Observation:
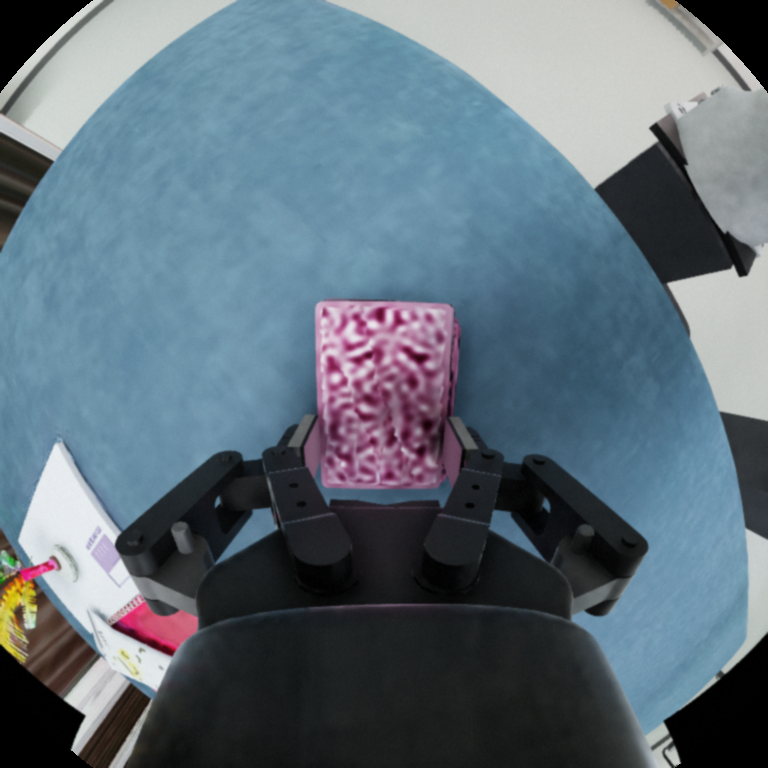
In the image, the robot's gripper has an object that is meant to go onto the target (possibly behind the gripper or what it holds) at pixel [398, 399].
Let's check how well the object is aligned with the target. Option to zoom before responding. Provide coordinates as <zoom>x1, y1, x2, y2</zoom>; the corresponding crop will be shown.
<zoom>210, 150, 570, 510</zoom>
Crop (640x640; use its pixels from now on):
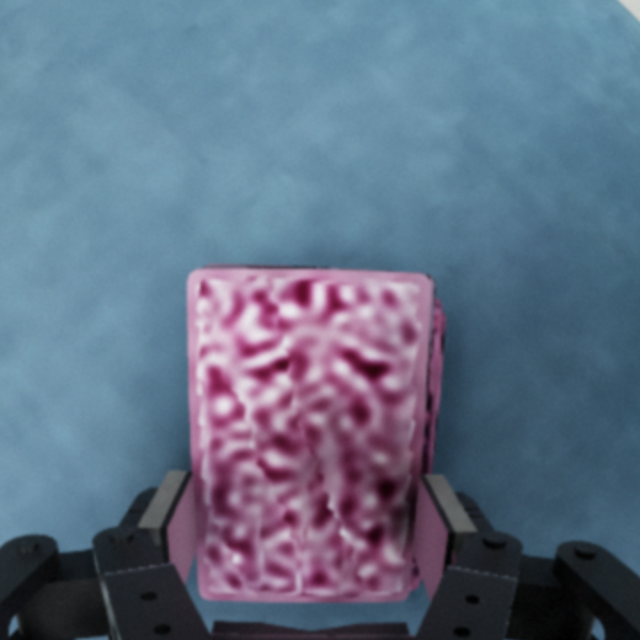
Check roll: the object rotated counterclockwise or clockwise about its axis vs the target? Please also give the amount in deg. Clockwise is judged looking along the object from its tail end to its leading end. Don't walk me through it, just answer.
counterclockwise, 1°
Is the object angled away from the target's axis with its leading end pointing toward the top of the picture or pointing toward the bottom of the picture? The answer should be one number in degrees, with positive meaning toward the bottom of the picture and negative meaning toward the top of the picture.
-9
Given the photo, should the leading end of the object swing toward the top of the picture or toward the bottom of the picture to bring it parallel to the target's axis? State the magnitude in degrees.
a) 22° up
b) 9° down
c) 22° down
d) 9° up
b
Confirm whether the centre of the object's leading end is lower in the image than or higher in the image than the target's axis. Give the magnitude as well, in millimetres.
higher, 3 mm
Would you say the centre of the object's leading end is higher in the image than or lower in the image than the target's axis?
higher
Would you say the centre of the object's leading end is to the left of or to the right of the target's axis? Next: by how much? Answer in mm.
left, 7 mm
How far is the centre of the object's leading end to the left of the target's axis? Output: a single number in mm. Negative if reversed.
7
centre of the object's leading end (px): (310, 441)
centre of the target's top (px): (334, 443)
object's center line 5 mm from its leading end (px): (310, 447)
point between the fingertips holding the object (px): (305, 510)
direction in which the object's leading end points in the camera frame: [-0.02, -0.24, 0.97]
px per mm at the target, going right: 3.4
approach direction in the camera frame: [-0.01, -0.08, 1.00]
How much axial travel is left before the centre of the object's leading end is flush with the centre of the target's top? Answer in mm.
Can't tell exactly when looking along the axis: about 11 to 30 mm. A side view would settle it.
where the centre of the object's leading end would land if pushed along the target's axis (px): (309, 434)
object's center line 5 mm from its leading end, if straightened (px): (310, 443)
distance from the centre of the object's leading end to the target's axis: 8 mm
